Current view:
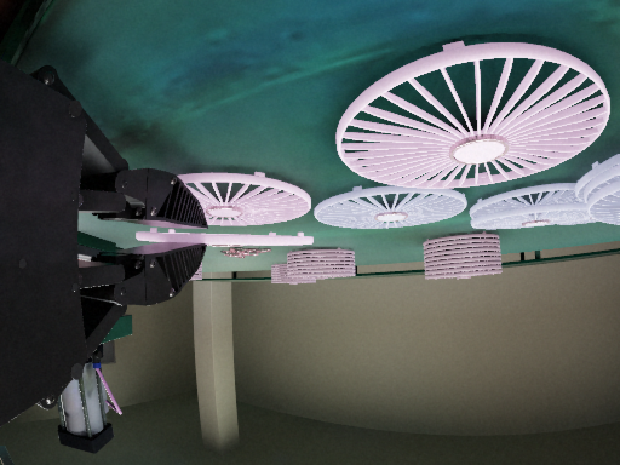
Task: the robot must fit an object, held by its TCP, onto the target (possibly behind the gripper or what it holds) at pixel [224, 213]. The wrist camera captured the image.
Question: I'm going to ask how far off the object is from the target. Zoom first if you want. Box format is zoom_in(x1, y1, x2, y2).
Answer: zoom_in(160, 140, 380, 360)
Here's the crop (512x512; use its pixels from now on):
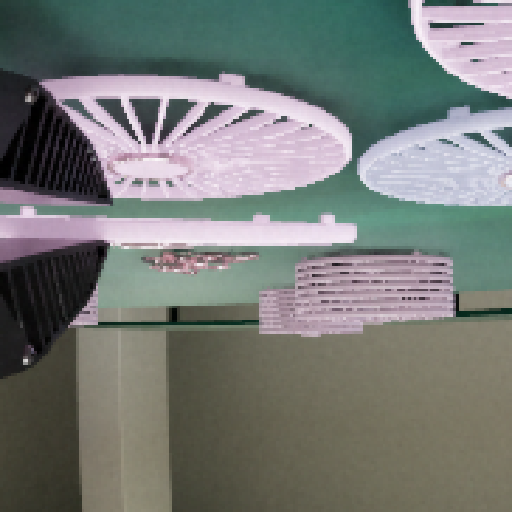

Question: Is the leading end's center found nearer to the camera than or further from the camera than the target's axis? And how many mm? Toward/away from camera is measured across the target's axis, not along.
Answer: Can't tell exactly from this view: probably between 14.0 mm nearer and 4.0 mm further. I'd look again from closer, or from another side.

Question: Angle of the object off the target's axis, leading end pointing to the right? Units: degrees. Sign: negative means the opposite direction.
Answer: 0

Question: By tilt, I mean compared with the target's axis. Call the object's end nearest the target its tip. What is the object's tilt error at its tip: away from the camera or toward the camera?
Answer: The tip is off by 10° toward the camera.

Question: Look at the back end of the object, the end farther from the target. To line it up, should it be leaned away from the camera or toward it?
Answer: Toward it

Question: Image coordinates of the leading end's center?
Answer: (150, 210)

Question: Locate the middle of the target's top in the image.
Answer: (150, 171)

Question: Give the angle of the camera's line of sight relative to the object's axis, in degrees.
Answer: 90

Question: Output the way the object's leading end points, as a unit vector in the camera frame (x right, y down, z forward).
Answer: [0.03, -1.00, 0.01]

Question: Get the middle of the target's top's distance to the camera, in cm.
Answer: 26.0 cm

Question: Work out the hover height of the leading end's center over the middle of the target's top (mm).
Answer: 14.3

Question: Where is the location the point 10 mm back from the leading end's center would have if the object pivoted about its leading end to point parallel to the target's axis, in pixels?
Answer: (150, 239)

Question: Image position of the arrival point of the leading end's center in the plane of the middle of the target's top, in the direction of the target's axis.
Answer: (151, 169)
